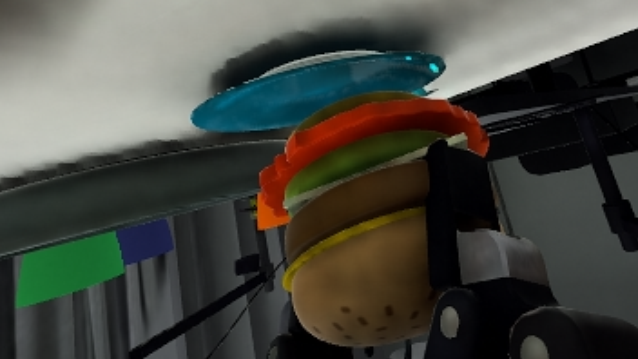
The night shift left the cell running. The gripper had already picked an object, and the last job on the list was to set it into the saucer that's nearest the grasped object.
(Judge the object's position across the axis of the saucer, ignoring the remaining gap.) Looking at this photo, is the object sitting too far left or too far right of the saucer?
It's sitting too far right.
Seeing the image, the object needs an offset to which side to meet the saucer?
The left
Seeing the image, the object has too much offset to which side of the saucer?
The right
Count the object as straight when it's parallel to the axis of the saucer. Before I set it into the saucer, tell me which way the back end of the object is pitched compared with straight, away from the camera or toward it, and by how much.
Toward the camera by 25°
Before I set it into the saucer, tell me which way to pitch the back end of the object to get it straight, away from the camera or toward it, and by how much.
Away from the camera by 25°
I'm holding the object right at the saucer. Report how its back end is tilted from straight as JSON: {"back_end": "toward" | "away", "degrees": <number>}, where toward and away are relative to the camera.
{"back_end": "toward", "degrees": 25}
